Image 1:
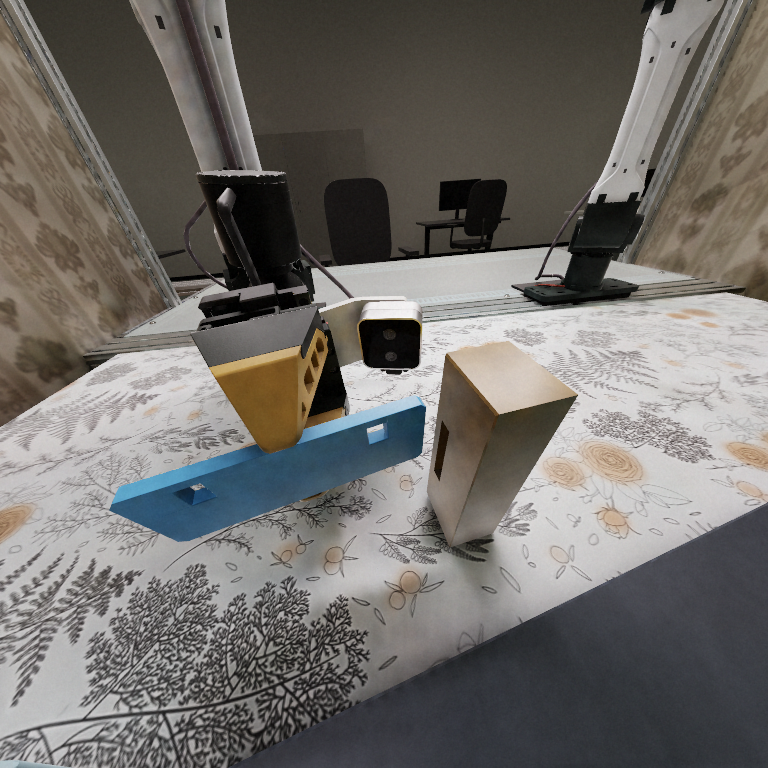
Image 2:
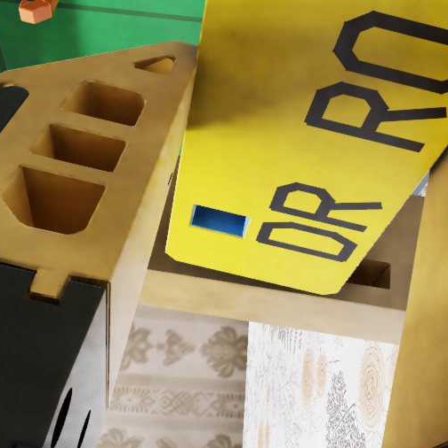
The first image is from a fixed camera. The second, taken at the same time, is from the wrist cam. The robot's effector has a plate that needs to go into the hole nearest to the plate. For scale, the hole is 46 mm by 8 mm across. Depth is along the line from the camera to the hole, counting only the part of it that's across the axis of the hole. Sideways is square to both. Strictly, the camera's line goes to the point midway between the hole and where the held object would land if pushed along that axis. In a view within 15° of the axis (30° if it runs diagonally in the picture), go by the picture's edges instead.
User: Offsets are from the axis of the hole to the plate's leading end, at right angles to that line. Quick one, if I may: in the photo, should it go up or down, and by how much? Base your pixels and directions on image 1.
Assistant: Down, 15.5 mm

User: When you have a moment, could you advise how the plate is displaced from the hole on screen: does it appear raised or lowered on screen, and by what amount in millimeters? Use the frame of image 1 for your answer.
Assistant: Raised, 15.5 mm

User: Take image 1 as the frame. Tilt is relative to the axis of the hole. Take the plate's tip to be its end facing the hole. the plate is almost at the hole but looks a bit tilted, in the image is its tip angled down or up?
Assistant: its tip is angled up.

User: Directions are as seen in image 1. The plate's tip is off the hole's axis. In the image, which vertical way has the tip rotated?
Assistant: Up

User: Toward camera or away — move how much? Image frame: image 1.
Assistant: 9.4 mm away from the camera.
